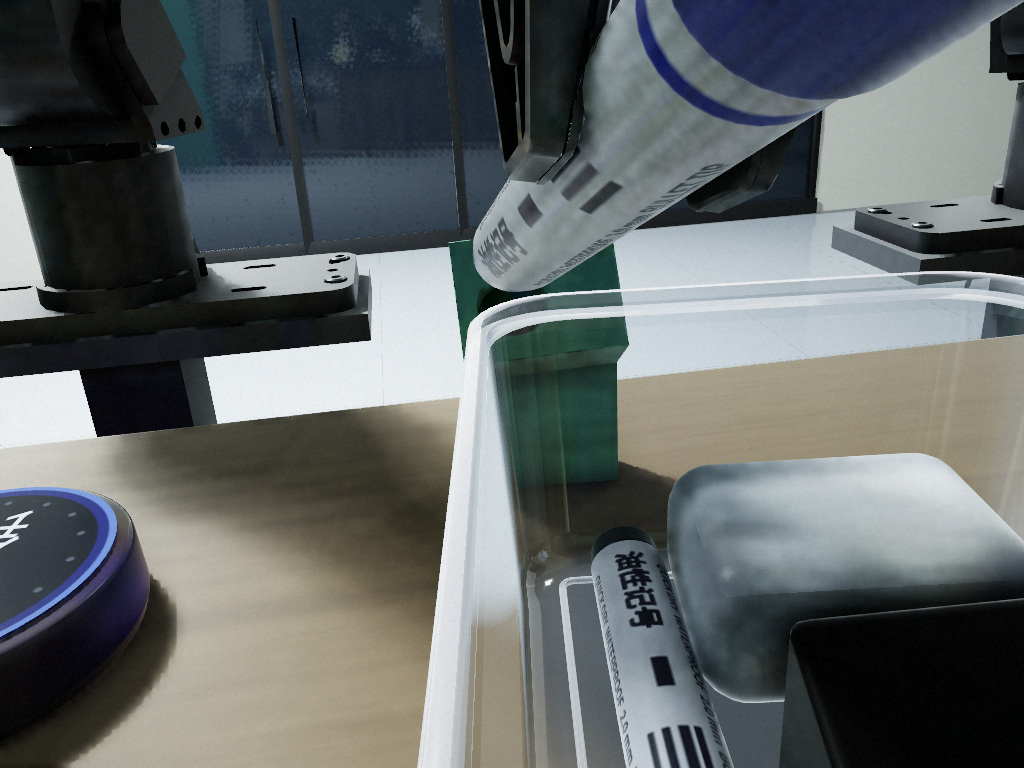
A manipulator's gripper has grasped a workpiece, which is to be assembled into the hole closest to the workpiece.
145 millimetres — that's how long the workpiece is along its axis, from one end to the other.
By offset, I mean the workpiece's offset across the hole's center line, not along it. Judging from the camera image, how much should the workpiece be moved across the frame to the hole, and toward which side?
0.7 mm toward the left

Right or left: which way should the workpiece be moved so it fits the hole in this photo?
left

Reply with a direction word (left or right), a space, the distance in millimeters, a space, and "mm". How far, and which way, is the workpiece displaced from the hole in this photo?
right 0.7 mm

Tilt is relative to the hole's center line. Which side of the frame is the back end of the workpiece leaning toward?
Right

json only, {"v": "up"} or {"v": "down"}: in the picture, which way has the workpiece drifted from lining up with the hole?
{"v": "down"}

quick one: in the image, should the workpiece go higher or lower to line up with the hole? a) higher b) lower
a

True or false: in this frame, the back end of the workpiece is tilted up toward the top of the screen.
False

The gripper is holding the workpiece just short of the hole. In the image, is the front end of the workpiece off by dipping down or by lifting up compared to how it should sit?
up
